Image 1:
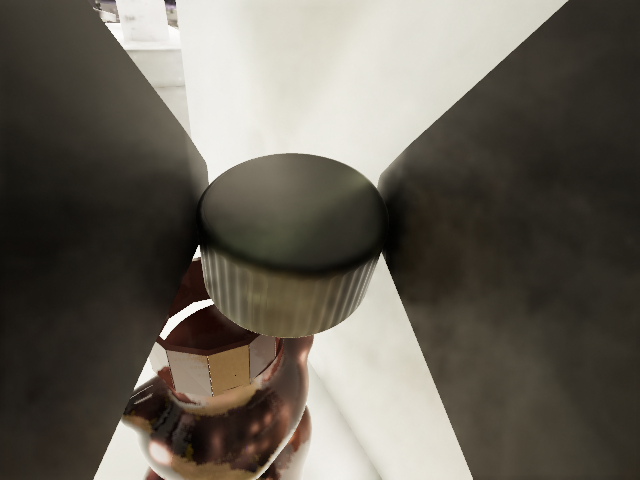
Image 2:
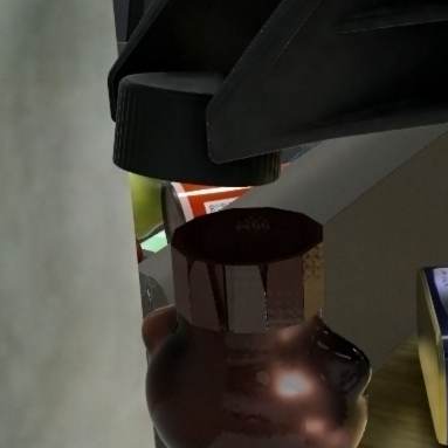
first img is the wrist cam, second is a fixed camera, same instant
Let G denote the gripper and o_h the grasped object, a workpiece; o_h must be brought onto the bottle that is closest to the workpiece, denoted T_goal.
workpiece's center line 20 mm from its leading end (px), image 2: (203, 83)
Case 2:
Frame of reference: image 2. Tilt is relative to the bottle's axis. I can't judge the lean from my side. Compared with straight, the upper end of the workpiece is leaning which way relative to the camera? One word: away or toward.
away
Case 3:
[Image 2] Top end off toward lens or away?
away
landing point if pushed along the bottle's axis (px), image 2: (198, 213)
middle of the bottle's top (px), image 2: (247, 234)
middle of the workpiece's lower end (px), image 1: (289, 264)
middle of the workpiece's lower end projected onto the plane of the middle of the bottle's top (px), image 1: (287, 296)
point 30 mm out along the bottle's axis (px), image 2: (240, 102)
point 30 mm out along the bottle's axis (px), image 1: (201, 188)
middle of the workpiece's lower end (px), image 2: (195, 170)
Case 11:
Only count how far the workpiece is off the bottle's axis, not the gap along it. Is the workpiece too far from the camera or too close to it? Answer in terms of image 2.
Too far from the camera, by 14.7 mm.
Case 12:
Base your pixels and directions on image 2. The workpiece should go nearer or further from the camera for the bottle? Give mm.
Nearer, 14.7 mm.
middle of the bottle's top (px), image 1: (213, 297)
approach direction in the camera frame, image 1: [-0.09, 0.80, 0.59]
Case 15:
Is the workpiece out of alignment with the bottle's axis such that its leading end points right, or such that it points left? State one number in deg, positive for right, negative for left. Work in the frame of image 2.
-9
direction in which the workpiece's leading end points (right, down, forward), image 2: [-0.09, 0.96, 0.26]
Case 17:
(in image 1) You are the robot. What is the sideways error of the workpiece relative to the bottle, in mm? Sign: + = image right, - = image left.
+18.1 mm
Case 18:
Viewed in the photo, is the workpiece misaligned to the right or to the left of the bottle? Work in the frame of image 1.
Right
